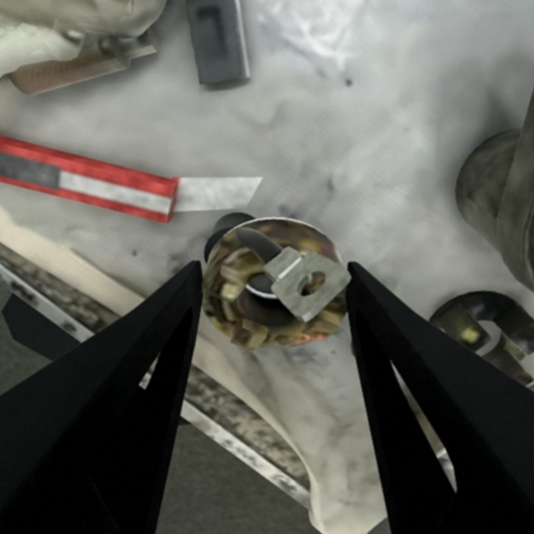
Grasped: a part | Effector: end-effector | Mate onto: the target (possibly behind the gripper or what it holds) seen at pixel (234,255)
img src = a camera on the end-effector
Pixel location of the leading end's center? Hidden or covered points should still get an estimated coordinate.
(274,270)
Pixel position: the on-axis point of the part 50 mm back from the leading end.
(276,415)
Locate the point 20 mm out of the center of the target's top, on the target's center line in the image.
(227,283)
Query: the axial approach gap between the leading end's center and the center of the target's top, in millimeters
8 mm
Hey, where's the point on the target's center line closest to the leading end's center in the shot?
(231,265)
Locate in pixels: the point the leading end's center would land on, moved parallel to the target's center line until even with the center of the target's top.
(274,259)
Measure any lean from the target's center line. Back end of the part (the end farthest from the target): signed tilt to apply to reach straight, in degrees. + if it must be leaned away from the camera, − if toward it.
-13°
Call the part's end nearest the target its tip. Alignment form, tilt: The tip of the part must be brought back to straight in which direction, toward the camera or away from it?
The tip must be brought back 13° away from the camera.
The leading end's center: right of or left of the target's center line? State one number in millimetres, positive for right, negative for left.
17
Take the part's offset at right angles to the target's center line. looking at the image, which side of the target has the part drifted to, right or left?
right
